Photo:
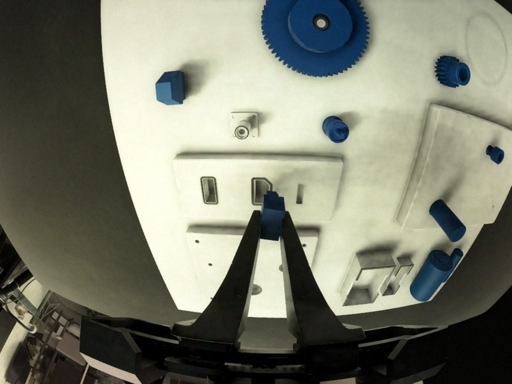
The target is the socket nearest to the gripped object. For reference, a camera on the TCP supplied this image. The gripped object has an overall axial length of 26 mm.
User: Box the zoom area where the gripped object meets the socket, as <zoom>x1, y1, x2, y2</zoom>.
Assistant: <zoom>230, 170, 330, 270</zoom>
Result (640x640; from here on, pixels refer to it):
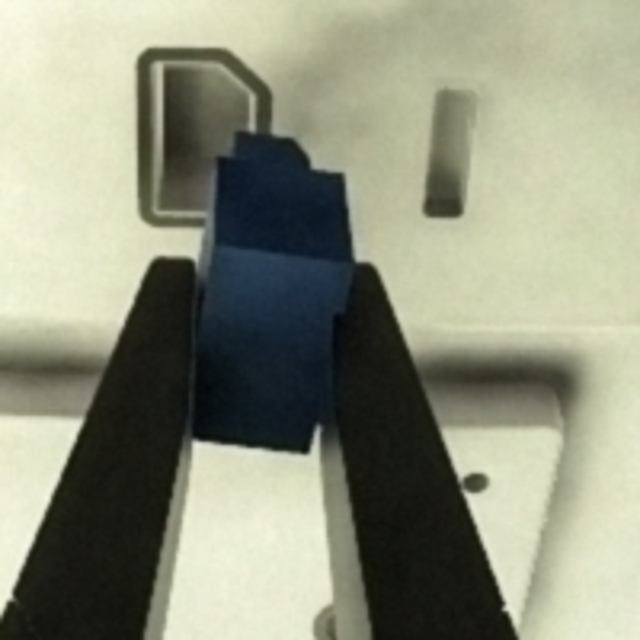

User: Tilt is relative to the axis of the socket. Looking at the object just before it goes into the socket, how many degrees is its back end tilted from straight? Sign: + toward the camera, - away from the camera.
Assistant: +4.3°

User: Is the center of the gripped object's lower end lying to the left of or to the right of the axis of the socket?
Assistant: right

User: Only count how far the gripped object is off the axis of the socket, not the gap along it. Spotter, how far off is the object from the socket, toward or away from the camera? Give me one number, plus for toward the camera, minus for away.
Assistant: -1.4 mm

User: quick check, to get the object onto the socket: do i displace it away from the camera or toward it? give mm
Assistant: toward the camera, 1.4 mm
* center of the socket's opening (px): (203, 141)
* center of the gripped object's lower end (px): (261, 206)
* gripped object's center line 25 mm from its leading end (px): (263, 348)
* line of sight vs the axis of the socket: 31.8°
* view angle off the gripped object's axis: 29.9°
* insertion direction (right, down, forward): [0.05, -0.52, 0.85]
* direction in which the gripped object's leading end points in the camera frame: [0.05, -0.46, 0.89]
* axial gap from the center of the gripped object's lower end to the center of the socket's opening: 10.2 mm
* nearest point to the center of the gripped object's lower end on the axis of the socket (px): (201, 194)
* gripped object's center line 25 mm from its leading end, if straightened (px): (262, 364)
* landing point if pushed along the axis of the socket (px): (260, 153)
